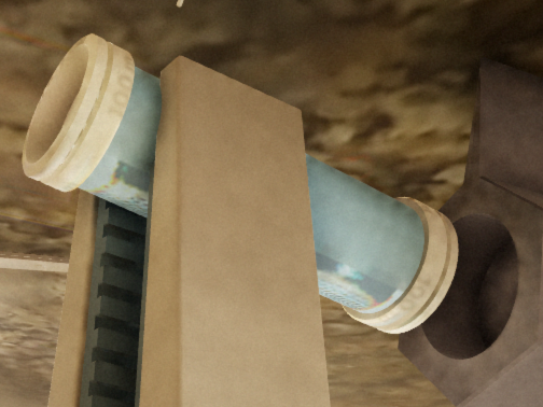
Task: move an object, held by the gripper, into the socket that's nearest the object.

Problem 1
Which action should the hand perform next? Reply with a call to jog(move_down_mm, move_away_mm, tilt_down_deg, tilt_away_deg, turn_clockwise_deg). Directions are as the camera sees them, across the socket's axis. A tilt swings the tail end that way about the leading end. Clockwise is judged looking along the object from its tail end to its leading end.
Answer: jog(0.0, -7.1, 9, 4, 0)

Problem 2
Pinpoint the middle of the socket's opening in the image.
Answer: [464, 286]

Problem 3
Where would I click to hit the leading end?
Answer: [409, 272]

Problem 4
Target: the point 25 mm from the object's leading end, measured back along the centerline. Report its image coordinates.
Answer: [278, 209]

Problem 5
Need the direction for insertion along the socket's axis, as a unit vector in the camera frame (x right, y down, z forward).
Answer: [0.92, 0.25, 0.31]

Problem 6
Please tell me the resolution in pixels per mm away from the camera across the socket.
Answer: 4.4

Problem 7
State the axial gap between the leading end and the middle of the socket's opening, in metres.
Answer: 0.0049 m

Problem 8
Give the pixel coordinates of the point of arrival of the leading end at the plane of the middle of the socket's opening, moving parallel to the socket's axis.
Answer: [435, 278]

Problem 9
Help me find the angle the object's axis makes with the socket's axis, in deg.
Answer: 9.9°
